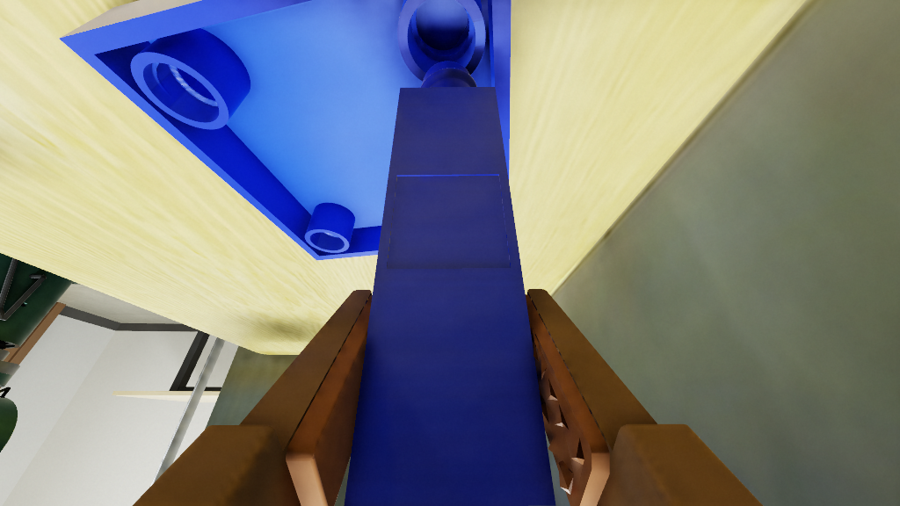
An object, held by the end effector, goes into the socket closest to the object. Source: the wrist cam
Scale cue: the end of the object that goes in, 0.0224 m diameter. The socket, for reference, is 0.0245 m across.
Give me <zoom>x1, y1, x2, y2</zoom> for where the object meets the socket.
<zoom>260, 0, 640, 380</zoom>
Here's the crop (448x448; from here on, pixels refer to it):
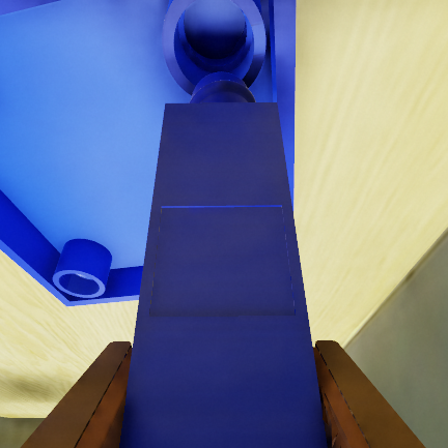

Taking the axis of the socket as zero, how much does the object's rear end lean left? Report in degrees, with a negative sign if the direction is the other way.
-1

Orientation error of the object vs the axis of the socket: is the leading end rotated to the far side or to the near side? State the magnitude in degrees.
Near side, 4 deg

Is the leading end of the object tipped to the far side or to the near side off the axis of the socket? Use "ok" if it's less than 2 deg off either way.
Near side

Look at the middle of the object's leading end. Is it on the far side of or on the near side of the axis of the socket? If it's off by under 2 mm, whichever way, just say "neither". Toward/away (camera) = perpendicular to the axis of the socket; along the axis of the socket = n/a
Far side

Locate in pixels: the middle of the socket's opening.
(214, 49)

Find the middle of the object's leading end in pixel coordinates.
(221, 103)

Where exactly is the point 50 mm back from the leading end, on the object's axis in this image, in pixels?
(221, 214)

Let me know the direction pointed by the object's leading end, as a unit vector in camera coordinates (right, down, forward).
[-0.01, -0.88, 0.47]

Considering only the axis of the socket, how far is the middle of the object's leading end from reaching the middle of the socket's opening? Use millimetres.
2.9 mm

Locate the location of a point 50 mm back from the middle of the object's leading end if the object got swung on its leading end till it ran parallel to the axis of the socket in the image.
(219, 205)

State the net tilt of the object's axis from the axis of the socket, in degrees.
4 deg
